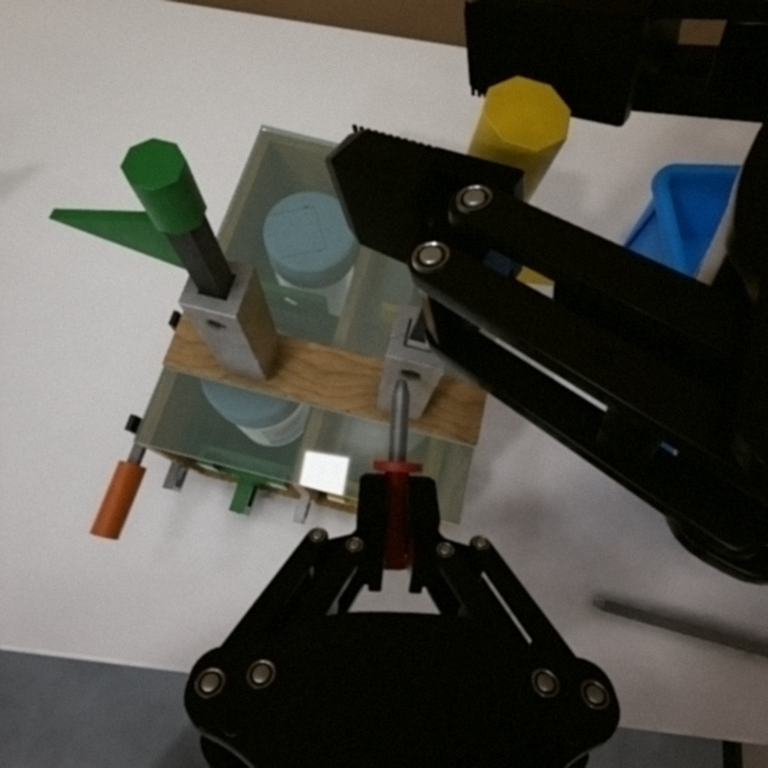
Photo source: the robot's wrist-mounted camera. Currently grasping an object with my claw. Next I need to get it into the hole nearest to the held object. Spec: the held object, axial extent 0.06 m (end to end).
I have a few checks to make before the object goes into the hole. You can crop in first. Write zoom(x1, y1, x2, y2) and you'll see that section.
zoom(310, 310, 470, 470)
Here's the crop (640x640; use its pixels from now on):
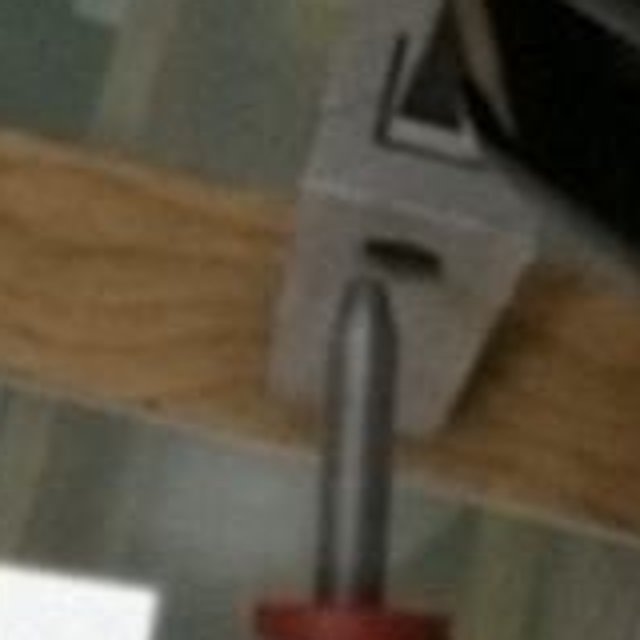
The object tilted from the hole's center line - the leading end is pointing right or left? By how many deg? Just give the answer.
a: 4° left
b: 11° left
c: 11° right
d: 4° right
b
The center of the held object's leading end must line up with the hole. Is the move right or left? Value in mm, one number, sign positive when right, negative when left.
2.5
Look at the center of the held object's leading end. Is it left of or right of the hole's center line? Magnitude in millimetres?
Left, 2.5 mm
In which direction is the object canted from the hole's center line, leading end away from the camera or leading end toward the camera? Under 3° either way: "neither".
Toward
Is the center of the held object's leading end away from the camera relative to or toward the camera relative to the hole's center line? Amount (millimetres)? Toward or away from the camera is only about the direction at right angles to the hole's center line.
Toward, 5.7 mm
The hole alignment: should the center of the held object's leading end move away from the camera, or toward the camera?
Away
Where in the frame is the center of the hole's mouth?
(402, 259)
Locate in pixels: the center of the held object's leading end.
(367, 280)
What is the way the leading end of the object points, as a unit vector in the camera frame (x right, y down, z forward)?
[0.06, -0.99, 0.14]
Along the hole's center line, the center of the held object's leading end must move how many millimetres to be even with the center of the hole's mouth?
4.6 mm
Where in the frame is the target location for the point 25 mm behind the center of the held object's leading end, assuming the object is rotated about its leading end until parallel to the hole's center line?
(295, 568)
